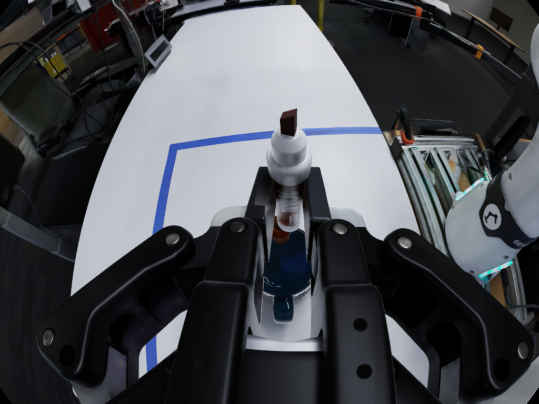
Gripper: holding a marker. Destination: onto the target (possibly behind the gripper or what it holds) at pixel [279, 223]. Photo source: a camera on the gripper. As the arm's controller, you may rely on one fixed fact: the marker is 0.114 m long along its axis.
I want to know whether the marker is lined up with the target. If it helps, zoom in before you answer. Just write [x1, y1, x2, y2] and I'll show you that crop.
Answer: [230, 160, 330, 260]
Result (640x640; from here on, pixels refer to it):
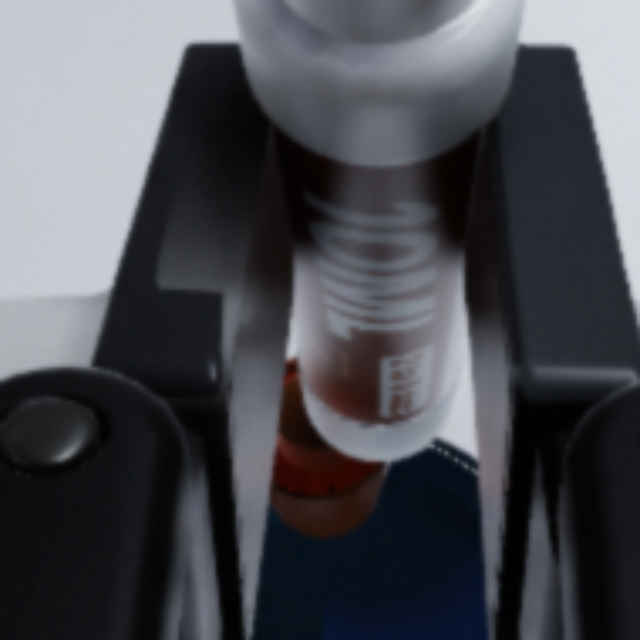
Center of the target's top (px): (316, 408)
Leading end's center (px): (380, 387)
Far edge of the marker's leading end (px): (375, 315)
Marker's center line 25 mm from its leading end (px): (380, 320)
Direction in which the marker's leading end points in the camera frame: [0.08, 0.35, 0.93]
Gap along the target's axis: 1.1 mm
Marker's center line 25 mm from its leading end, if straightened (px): (379, 291)
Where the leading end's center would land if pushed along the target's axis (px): (380, 391)
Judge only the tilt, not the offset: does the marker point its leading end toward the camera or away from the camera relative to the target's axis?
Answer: Away
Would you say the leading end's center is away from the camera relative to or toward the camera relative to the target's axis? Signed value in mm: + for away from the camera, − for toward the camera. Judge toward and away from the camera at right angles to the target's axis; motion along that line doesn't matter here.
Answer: 1.7
